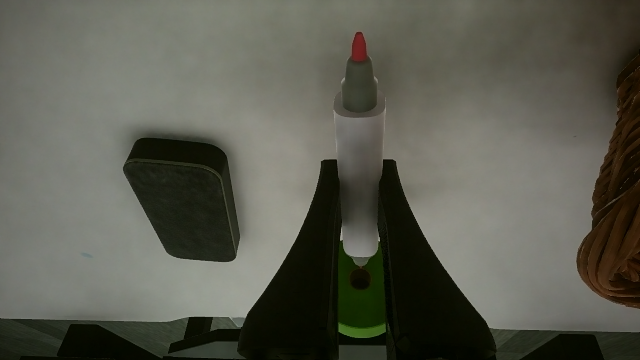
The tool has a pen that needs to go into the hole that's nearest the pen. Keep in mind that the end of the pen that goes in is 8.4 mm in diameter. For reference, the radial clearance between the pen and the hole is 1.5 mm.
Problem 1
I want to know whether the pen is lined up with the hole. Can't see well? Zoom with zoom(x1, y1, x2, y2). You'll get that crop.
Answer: zoom(320, 220, 420, 320)
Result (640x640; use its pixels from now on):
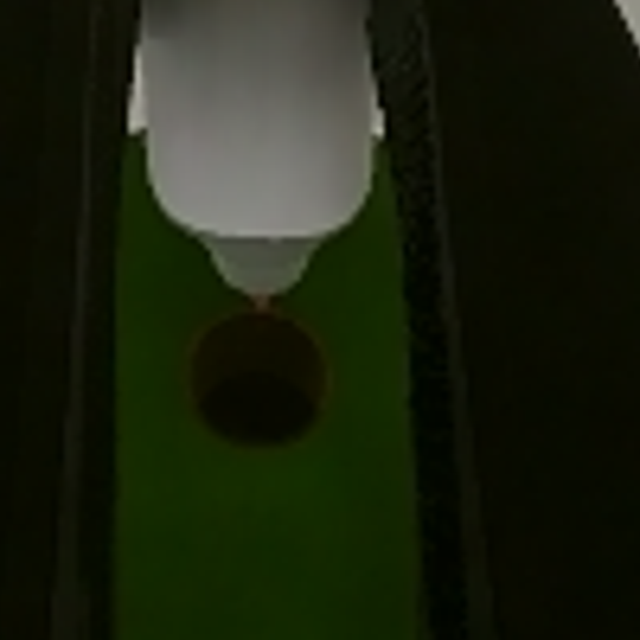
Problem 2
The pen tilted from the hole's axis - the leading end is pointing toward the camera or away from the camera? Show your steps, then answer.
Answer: Leading end at [261, 307]
30 mm back along its center line: [259, 89]
If it were straight, that would be at [261, 127]
The difference has a component of 38.7 px away from the camera
At about 12.55 px/mm, that's 38.7 / 12.55 = 3.1 mm
Its rear end leans asin(3.1 / 30) = 6° that way, so its leading end points toward the camera
Answer: Toward
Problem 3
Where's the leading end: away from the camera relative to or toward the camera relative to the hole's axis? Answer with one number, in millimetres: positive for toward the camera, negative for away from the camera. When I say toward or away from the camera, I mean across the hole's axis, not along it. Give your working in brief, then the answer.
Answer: Leading end at [261, 307], hole at [257, 377]
Gap along the axis ≈ 9.4 mm
Pushed straight in, it lands at [260, 355]
Its miss has a component of 22.1 px away from the camera
Scale that way ≈ 11.45 px/mm
Offset = 22.1 / 11.45 = 1.9 mm
Answer: -1.9
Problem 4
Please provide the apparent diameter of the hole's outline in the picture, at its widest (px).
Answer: 137 px
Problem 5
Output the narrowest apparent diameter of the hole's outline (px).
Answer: 129 px
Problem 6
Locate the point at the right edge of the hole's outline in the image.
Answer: [326, 379]
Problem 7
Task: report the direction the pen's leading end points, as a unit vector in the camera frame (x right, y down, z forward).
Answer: [0.08, 0.69, 0.72]
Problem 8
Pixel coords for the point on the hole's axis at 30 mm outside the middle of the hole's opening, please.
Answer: [257, 213]
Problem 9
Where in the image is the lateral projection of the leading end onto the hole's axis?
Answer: [257, 329]
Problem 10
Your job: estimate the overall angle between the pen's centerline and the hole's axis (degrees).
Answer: 6 deg
